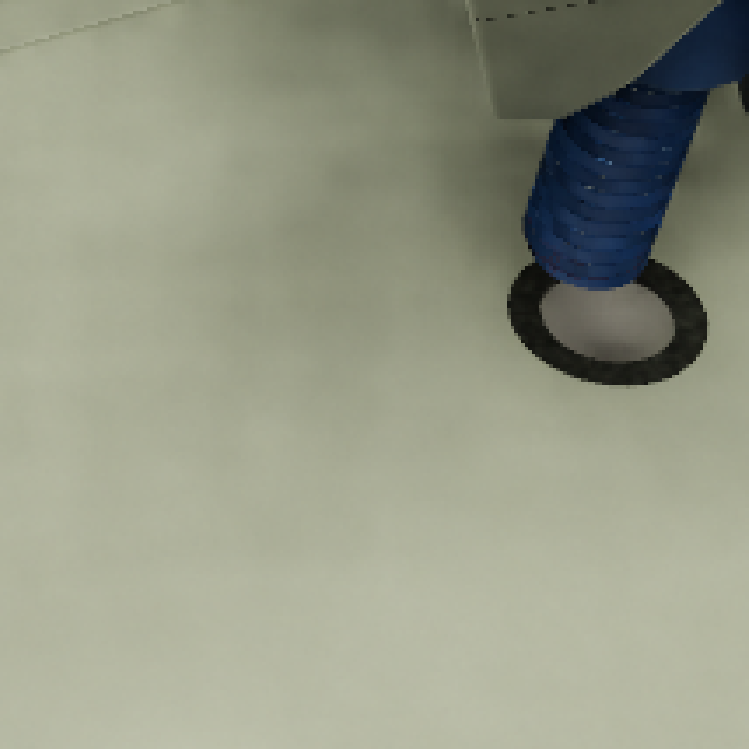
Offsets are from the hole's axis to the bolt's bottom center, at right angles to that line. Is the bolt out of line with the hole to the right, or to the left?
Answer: left
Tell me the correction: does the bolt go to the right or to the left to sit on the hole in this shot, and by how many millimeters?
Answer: To the right, 2 millimeters
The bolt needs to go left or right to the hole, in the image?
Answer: Right
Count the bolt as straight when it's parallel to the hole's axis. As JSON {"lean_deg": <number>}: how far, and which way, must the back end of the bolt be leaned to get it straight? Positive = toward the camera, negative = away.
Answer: {"lean_deg": -6}
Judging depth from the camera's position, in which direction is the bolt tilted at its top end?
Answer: Toward the camera's position
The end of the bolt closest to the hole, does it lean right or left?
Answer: It leans left.
